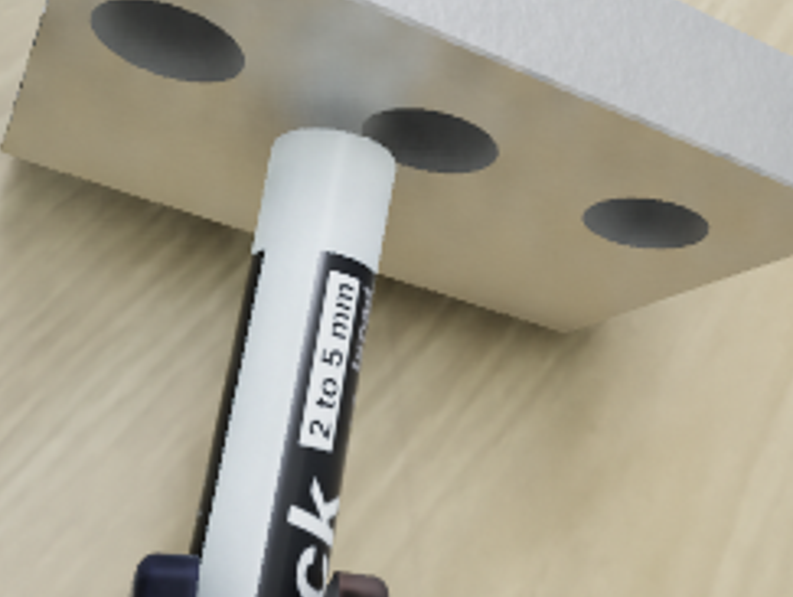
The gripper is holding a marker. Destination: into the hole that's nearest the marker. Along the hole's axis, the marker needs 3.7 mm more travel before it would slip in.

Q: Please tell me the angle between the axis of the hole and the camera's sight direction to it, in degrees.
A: 64

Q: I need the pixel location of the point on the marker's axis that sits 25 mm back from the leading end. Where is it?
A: (304, 318)

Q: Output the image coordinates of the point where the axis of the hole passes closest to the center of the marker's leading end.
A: (425, 164)

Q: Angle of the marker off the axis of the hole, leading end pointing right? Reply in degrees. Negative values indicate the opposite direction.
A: -3

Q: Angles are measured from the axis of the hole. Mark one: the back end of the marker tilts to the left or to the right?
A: right

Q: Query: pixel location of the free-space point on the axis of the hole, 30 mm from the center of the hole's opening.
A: (389, 338)

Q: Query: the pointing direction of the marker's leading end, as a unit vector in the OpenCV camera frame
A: [0.09, -0.88, 0.47]

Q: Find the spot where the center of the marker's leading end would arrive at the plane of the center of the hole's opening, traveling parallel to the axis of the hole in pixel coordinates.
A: (340, 133)

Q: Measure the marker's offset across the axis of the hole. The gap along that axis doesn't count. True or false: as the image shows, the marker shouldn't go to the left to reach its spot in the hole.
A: True

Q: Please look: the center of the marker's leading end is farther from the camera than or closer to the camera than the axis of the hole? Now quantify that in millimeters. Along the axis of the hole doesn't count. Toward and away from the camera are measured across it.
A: 4 mm farther

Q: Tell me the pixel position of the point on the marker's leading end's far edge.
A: (331, 179)

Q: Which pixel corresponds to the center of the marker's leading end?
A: (335, 155)

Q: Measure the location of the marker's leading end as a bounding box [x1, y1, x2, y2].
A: [273, 126, 396, 180]

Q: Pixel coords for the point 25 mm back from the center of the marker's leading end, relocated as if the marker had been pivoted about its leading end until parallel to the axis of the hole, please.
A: (294, 316)
